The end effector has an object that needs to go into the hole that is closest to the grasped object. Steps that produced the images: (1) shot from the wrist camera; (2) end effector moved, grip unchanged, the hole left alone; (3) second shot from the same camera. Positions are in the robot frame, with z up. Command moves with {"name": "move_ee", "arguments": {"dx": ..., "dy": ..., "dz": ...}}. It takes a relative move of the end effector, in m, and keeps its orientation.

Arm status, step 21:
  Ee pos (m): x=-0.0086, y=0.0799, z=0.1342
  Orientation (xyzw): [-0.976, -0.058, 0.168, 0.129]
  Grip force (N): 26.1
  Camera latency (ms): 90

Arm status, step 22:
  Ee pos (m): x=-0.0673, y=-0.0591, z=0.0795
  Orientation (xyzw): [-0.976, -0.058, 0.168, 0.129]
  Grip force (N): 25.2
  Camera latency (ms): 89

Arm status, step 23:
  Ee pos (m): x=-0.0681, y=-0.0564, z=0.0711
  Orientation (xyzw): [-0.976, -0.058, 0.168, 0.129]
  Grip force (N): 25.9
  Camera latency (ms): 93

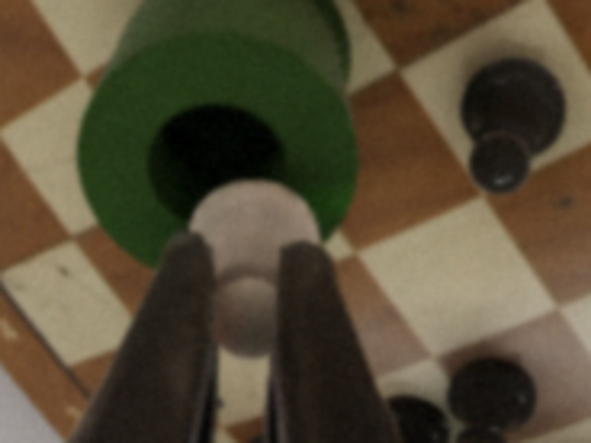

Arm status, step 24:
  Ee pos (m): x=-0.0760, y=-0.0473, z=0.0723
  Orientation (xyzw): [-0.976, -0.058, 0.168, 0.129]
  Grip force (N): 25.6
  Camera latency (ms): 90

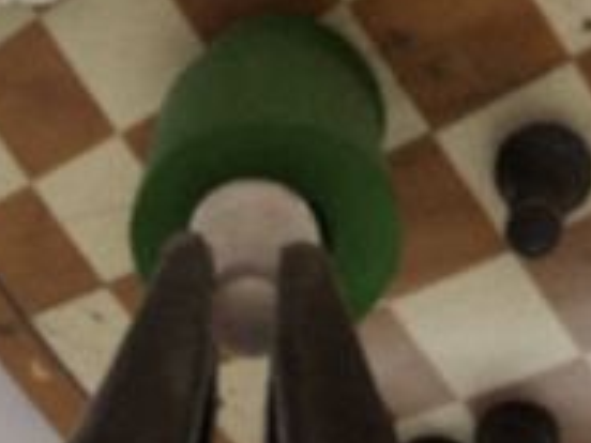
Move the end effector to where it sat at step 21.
{"name": "move_ee", "arguments": {"dx": 0.0674, "dy": 0.1272, "dz": 0.0619}}
